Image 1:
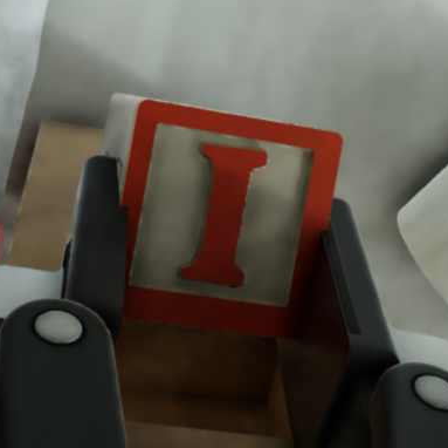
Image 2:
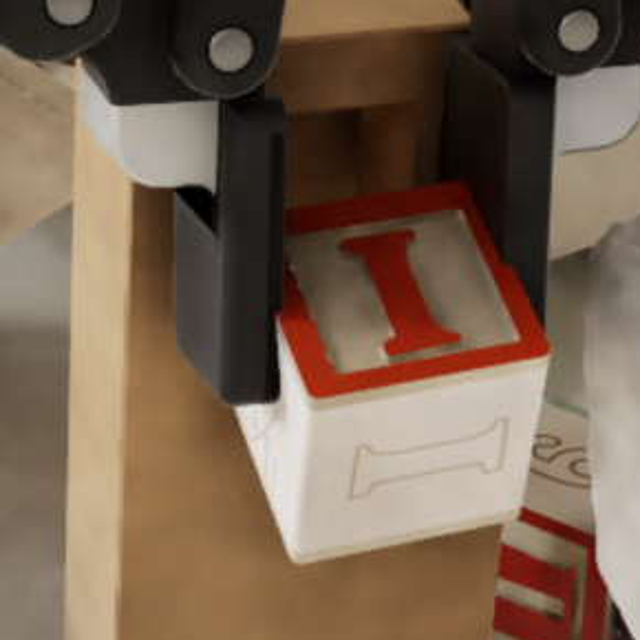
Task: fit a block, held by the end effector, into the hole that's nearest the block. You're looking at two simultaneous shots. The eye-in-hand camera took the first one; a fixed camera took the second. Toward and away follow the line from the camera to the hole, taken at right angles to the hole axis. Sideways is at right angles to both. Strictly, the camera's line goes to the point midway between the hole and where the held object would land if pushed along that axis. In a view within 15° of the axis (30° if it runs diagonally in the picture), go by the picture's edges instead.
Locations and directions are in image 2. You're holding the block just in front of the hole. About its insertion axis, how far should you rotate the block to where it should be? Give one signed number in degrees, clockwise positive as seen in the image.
+6°
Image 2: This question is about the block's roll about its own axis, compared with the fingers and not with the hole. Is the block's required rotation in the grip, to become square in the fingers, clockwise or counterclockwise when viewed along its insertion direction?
Clockwise
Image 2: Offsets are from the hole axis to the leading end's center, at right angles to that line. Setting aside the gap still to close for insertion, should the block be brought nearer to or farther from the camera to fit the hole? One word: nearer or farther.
nearer
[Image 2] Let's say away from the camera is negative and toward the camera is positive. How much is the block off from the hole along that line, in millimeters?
-6.8 mm
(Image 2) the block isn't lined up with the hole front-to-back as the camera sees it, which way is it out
back, away from the camera
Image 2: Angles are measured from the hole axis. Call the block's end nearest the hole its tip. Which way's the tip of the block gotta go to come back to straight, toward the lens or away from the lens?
Away
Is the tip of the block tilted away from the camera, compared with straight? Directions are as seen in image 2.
No
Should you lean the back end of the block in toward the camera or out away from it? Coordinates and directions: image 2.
toward
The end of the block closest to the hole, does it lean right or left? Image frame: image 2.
It leans right.
